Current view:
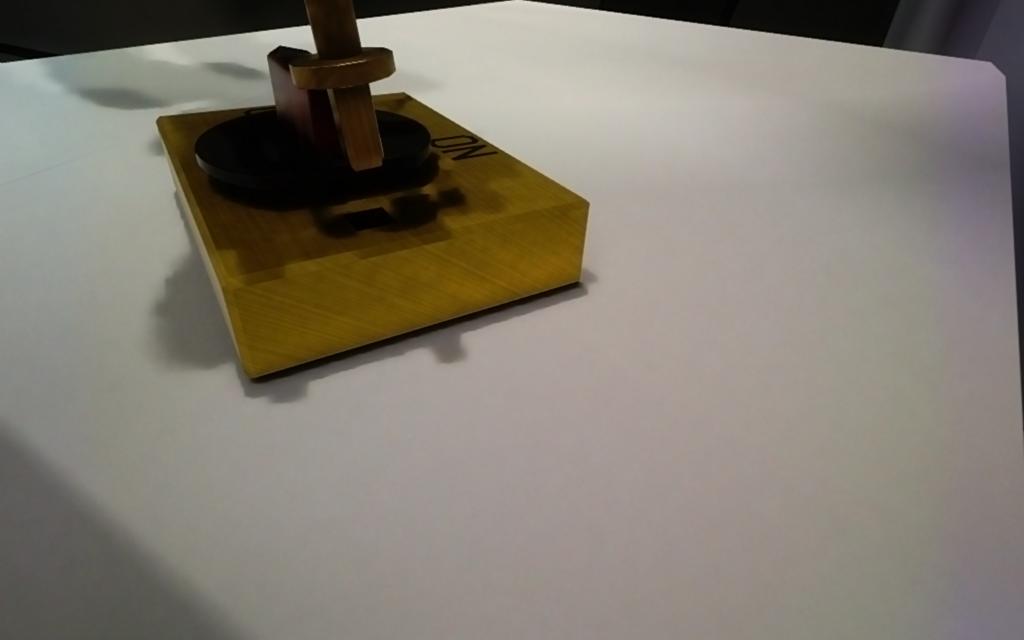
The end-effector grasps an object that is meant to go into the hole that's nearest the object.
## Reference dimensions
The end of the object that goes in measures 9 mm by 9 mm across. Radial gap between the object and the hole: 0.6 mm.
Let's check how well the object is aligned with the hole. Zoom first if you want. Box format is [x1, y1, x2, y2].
[270, 10, 500, 240]
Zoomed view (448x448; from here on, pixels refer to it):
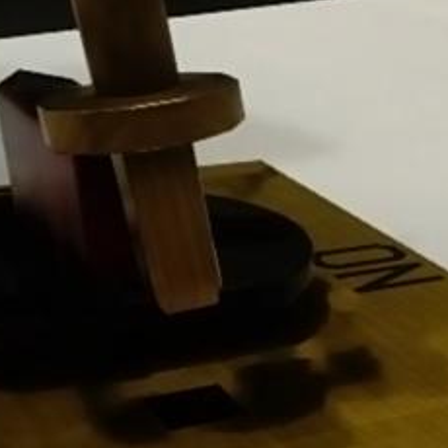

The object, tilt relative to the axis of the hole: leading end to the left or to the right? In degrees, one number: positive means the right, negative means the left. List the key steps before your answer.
Leading end at (186, 303)
30 mm back along its center line: (131, 63)
If it were straight, that would be at (161, 63)
The difference has a component of 30.0 px to the left
At about 8.49 px/mm, that's 30.0 / 8.49 = 3.5 mm
Its top leans asin(3.5 / 30) = 7° that way, so its leading end points to the right
=> +7

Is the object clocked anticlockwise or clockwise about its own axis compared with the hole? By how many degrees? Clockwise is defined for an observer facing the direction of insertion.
clockwise, 6°

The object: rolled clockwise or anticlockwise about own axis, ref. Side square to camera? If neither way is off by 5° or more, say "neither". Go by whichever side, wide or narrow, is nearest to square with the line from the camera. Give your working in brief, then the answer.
Across its leading end, its midline runs from (157, 309) to (214, 296)
Square to the camera, that would run from (156, 308) to (215, 298)
So it's rolled about 10° anticlockwise
=> anticlockwise

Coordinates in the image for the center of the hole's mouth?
(194, 406)

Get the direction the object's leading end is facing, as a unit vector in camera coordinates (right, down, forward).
[0.08, 0.83, 0.55]

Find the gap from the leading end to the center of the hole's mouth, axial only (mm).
15.4 mm

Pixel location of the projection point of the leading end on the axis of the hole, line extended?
(183, 303)

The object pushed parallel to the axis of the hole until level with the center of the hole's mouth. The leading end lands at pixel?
(196, 406)

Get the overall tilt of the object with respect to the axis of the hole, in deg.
7°
